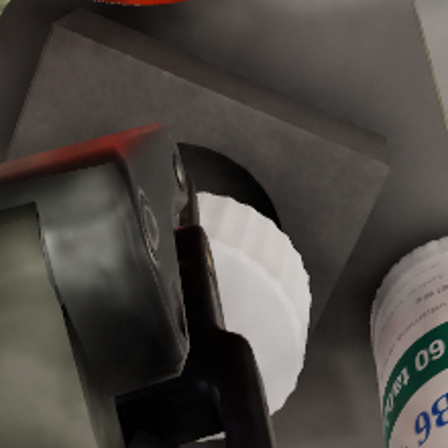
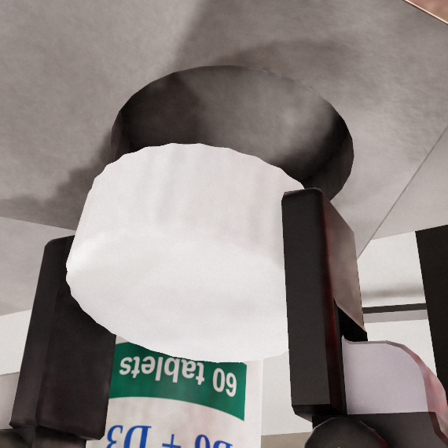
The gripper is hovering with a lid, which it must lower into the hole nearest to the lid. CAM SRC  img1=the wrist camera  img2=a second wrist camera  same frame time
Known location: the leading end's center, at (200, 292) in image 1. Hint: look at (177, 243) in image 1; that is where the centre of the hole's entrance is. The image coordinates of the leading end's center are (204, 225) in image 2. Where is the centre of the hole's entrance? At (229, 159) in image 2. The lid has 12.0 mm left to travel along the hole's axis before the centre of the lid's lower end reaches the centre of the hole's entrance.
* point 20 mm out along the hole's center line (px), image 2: (222, 235)
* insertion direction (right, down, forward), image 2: [0.11, -0.73, 0.68]

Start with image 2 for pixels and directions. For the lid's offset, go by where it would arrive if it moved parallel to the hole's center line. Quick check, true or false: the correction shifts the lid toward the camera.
True

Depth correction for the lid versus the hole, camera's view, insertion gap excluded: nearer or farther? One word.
nearer

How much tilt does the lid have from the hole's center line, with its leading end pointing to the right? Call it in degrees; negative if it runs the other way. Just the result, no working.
3

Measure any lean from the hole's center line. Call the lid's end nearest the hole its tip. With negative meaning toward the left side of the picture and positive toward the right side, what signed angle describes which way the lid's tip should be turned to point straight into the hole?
-3°

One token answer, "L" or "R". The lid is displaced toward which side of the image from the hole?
L

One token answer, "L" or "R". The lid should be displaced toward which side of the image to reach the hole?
R
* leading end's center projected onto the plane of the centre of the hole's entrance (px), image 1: (207, 267)
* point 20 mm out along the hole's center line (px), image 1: (160, 284)

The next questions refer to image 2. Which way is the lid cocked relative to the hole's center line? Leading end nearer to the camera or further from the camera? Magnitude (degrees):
0 degrees

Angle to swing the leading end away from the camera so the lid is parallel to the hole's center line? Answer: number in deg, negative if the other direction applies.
0
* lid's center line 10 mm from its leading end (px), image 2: (197, 265)
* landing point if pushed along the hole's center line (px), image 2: (209, 182)
